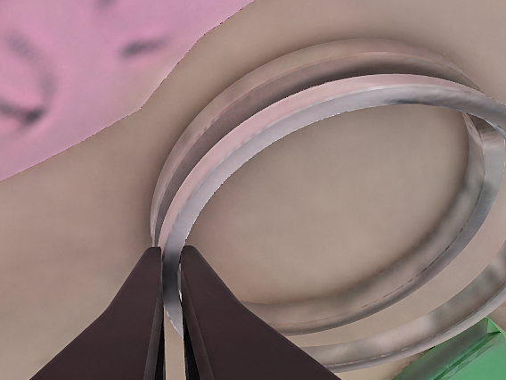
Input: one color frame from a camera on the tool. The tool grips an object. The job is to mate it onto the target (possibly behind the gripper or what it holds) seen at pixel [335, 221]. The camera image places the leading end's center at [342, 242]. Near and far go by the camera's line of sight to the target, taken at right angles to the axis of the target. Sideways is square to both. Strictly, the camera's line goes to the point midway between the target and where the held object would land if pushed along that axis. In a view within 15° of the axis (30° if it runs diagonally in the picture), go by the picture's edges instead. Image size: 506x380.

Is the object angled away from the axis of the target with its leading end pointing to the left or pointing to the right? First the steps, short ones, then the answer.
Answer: Leading end at [342, 242]
10 mm back along its center line: [359, 276]
If it were straight, that would be at [365, 275]
The difference has a component of 5.0 px to the left
At about 4.82 px/mm, that's 5.0 / 4.82 = 1.0 mm
Its rear end leans asin(1.0 / 10) = 6° that way, so its leading end points to the right
Answer: Right
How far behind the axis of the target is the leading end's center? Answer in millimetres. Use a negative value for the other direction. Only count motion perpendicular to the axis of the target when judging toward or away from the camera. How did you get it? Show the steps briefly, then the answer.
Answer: Leading end at [342, 242], target at [335, 221]
Gap along the axis ≈ 7.0 mm
Pushed straight on, it lands at [328, 222]
Its miss has a component of 2.6 px toward the viewer
Scale that way ≈ 2.85 px/mm
Offset = 2.6 / 2.85 = 0.9 mm
Answer: -0.9
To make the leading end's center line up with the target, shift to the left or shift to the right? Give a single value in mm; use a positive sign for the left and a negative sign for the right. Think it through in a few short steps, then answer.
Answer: Leading end at [342, 242], target at [335, 221]
Gap along the axis ≈ 7.0 mm
Pushed straight on, it lands at [328, 222]
Its miss has a component of 5.8 px to the left
Scale that way ≈ 4.26 px/mm
Offset = 5.8 / 4.26 = 1.4 mm
Answer: -1.4
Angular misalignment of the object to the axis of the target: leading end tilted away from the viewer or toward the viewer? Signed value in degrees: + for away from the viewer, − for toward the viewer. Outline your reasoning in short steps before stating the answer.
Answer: If it were straight, the object would be seen about 52° from end-on
It's seen about 48° from end-on
Its rear end leans 52 - 48 = 4° toward the viewer, so its leading end points away from the viewer
Answer: 4
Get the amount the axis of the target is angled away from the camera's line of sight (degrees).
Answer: 50 degrees
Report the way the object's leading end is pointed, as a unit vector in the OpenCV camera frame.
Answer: [-0.06, -0.51, 0.86]
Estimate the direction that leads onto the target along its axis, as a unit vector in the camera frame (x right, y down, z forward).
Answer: [-0.19, -0.51, 0.84]
